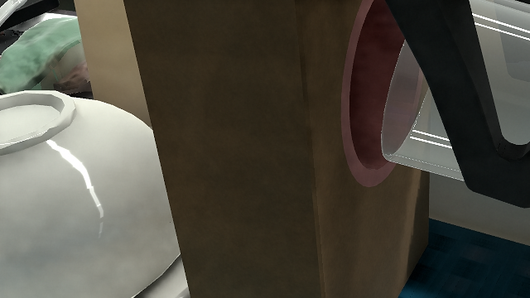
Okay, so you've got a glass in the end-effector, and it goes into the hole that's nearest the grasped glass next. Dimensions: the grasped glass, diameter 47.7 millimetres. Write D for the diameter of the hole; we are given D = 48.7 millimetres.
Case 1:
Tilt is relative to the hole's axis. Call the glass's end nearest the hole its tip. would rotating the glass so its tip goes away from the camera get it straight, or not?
yes
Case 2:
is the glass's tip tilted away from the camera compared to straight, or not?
no
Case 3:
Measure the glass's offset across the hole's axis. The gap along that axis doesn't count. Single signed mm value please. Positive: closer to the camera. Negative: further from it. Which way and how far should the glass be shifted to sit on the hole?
4
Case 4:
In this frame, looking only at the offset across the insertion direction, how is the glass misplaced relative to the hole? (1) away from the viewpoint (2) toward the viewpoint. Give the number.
1
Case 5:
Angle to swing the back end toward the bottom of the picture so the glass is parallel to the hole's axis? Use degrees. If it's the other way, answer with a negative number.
-9
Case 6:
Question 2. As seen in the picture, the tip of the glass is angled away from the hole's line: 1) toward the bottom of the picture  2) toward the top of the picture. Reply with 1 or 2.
2
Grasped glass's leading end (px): x=415, y=72
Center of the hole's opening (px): x=389, y=77
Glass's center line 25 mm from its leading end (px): x=514, y=100
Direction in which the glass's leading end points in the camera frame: [-0.86, -0.32, 0.39]
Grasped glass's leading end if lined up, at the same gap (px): x=409, y=80
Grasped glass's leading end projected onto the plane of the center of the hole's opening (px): x=395, y=70
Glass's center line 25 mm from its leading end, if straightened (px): x=517, y=84
